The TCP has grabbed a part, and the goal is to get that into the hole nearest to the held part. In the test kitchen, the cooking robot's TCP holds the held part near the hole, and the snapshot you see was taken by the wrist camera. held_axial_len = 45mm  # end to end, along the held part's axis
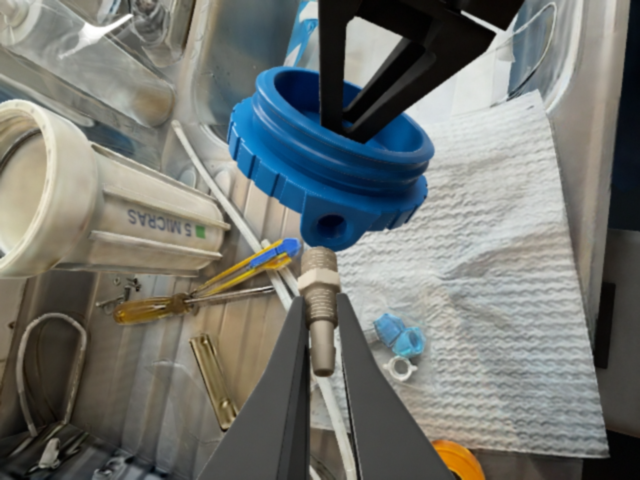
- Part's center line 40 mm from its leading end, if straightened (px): (323, 352)
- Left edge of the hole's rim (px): (312, 231)
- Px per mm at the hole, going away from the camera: 1.8
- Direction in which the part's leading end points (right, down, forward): [-0.03, -0.72, 0.69]
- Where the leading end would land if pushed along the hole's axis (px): (317, 220)
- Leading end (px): (319, 257)
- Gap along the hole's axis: 22.5 mm
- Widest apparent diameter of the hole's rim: 40 px
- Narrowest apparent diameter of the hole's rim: 30 px
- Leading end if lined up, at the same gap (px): (335, 266)
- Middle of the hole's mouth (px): (332, 229)
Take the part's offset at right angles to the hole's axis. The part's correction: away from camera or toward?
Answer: Away from the camera.
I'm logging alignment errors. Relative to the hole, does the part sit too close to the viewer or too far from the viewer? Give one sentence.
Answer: It sits too close to the viewer.
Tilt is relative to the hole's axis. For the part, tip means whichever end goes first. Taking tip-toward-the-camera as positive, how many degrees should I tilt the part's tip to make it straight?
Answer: -5 degrees
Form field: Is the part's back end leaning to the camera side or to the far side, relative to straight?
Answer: The back end leans 5° to the far side.
